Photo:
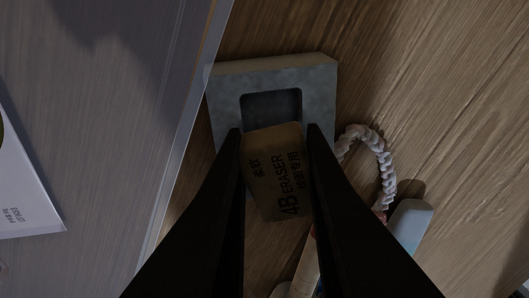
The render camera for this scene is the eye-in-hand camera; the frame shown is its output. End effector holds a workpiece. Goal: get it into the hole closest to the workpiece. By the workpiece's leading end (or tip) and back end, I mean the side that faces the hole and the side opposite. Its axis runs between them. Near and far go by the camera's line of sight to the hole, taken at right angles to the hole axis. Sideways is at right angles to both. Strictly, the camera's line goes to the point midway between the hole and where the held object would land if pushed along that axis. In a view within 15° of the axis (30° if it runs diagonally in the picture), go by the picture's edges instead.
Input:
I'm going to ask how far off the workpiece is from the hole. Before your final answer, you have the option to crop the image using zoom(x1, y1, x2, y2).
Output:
zoom(190, 40, 390, 240)
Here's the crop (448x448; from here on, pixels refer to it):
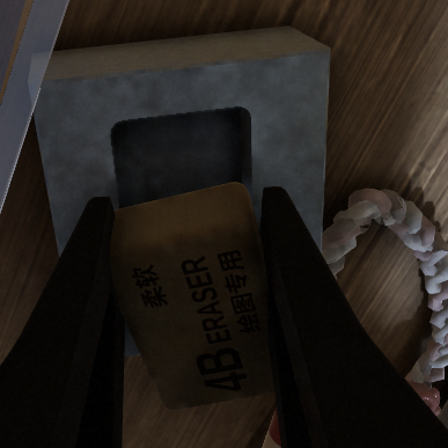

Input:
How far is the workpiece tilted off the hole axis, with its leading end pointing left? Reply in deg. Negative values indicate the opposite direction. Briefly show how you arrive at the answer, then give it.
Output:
Leading end at (201, 278)
10 mm back along its center line: (202, 315)
If it were straight, that would be at (212, 308)
The difference has a component of 12.3 px left
At about 5.84 px/mm, that's 12.3 / 5.84 = 2.1 mm
Its back end leans asin(2.1 / 10) = 12° that way, so its leading end points right
Final answer: -12

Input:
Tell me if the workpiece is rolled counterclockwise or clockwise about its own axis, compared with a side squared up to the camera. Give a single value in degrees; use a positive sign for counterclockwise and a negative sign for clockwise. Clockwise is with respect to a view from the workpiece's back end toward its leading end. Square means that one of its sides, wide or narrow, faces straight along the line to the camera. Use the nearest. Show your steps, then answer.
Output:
Across its leading end, its midline runs from (137, 292) to (267, 264)
Square to the camera, that would run from (134, 280) to (269, 276)
So it's rolled about 13° counterclockwise
Final answer: +13

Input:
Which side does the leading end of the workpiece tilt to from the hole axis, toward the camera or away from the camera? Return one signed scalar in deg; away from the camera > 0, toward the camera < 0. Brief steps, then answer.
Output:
Leading end at (201, 278)
10 mm back along its center line: (202, 315)
If it were straight, that would be at (212, 308)
The difference has a component of 3.7 px away from the camera
At about 4.75 px/mm, that's 3.7 / 4.75 = 0.8 mm
Its back end leans asin(0.8 / 10) = 5° that way, so its leading end points toward the camera
Final answer: -5

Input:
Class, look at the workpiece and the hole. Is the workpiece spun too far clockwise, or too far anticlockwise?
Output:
anticlockwise

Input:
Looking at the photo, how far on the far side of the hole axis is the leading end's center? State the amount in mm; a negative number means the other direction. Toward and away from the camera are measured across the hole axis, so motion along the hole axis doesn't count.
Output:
+7.5

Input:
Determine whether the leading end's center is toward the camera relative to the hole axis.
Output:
No
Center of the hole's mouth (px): (187, 213)
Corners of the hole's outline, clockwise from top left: (108, 122), (251, 105), (253, 290), (131, 307)
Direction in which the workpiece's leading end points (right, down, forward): [0.02, -0.59, 0.80]
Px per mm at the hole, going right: 5.1
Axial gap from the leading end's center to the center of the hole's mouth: 12.0 mm
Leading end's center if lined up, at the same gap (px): (199, 241)
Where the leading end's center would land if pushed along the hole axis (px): (189, 248)
